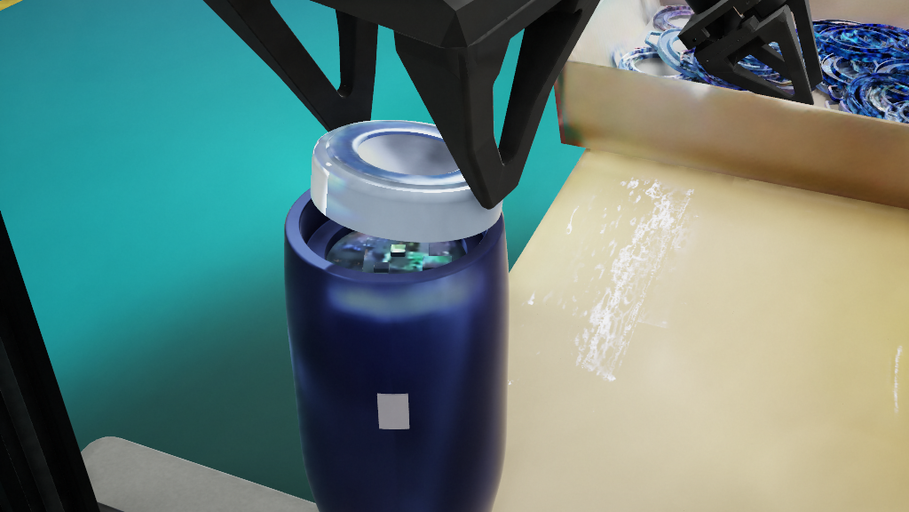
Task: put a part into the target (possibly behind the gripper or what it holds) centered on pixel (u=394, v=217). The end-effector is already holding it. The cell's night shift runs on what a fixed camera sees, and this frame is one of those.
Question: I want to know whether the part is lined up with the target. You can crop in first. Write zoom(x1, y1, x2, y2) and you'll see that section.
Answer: zoom(280, 60, 660, 440)
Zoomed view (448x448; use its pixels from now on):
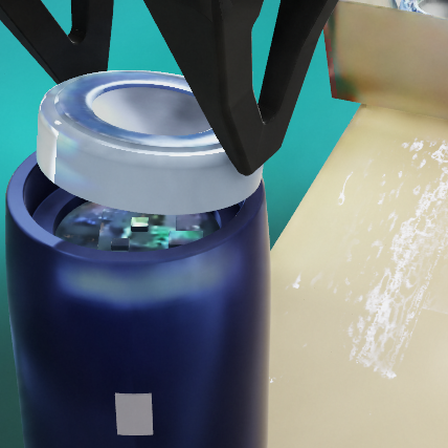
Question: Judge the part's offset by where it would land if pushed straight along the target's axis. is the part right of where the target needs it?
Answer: yes
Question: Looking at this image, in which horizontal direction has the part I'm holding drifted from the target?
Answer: To the right.
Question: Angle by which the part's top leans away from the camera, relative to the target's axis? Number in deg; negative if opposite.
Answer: 6.6
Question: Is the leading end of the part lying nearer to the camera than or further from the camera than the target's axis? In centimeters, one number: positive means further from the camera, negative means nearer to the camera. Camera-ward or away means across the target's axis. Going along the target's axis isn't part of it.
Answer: -0.8
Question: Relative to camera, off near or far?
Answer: Near
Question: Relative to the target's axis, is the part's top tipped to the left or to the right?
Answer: right
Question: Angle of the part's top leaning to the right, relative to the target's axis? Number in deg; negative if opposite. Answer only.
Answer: 7.4
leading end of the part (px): [149, 161]
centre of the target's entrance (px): [135, 185]
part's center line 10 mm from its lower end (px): [153, 126]
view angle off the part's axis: 65.0 degrees
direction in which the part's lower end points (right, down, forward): [-0.12, 0.87, 0.47]
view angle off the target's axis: 57.0 degrees
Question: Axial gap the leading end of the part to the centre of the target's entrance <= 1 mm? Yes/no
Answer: no
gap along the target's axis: 1.3 cm
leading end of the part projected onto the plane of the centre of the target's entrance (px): [151, 200]
